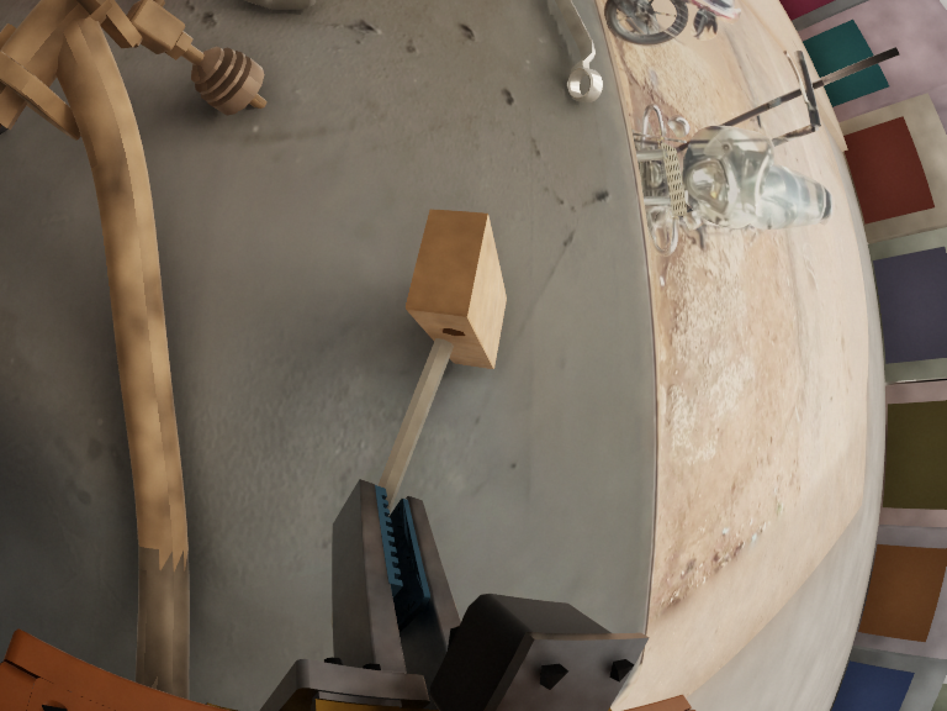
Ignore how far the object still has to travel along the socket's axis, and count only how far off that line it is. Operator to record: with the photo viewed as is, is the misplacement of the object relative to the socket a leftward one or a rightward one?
Leftward

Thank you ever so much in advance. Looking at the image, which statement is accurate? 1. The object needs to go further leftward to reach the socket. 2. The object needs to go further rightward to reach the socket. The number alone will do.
2

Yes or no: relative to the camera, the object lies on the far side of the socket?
Yes

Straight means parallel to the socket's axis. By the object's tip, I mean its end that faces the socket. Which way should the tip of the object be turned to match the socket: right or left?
Left

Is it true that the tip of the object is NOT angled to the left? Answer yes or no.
yes

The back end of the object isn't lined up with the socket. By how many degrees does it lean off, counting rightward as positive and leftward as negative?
-10°
